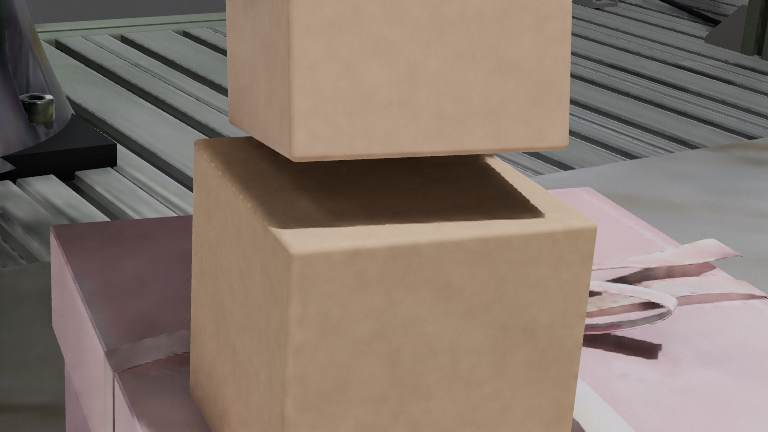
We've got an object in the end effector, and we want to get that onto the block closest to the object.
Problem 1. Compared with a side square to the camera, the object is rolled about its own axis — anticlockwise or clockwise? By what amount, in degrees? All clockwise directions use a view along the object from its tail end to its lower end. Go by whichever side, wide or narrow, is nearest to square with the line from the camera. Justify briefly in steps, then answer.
Across its lower end, its midline runs from (255, 141) to (507, 131)
Square to the camera, that would run from (253, 136) to (516, 136)
So it's rolled about 17° anticlockwise
Final answer: Anticlockwise, 17 deg

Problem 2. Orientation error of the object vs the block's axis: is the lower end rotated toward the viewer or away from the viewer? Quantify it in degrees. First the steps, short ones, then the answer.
Lower end at (385, 136)
20 mm back along its center line: (385, 8)
If it were straight, that would be at (393, 11)
The difference has a component of 4.0 px away from the viewer
At about 1.24 px/mm, that's 4.0 / 1.24 = 3.2 mm
Its tail end leans asin(3.2 / 20) = 9° that way, so its lower end points toward the viewer
Final answer: Toward, 9 deg

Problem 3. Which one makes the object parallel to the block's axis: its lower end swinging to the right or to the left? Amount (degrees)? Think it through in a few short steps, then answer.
Lower end at (385, 136)
20 mm back along its center line: (385, 8)
If it were straight, that would be at (393, 11)
The difference has a component of 9.1 px to the left
At about 6.49 px/mm, that's 9.1 / 6.49 = 1.4 mm
Its tail end leans asin(1.4 / 20) = 4° that way, so its lower end points to the right
Final answer: Left, 4 deg

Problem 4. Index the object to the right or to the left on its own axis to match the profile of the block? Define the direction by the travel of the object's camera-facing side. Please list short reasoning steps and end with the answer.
Across its lower end, its midline runs from (255, 141) to (507, 131)
Matched to the block, that would run from (259, 143) to (501, 130)
So it's rolled about 6° to the left
Final answer: Right

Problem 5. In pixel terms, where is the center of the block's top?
(383, 177)

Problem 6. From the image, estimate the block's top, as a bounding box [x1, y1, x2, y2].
[191, 124, 603, 250]

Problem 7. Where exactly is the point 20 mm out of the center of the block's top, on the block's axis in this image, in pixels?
(392, 54)

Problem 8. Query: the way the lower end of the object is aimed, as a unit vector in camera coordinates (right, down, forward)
[0.00, 0.98, 0.18]

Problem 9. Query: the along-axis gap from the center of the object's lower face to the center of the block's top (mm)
6.5 mm

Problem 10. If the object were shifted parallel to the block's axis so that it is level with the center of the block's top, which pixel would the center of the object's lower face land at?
(382, 175)

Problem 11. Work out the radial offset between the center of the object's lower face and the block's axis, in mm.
0.8 mm
